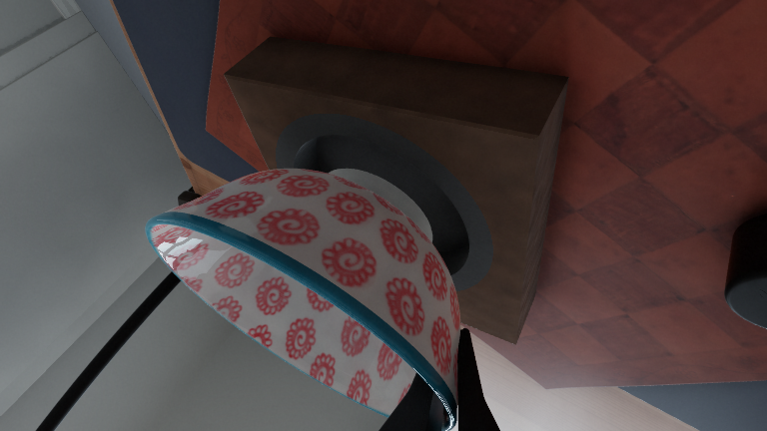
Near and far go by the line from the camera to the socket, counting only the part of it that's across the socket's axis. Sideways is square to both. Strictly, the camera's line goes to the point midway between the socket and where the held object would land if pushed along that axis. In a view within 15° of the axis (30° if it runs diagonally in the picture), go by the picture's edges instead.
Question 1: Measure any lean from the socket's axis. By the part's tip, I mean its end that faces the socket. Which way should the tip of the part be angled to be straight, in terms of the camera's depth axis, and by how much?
Away from the camera, 3°
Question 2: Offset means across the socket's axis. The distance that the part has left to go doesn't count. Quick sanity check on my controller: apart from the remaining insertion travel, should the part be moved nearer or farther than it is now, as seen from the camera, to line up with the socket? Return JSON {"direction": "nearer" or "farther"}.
{"direction": "farther"}
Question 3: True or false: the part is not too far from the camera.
True
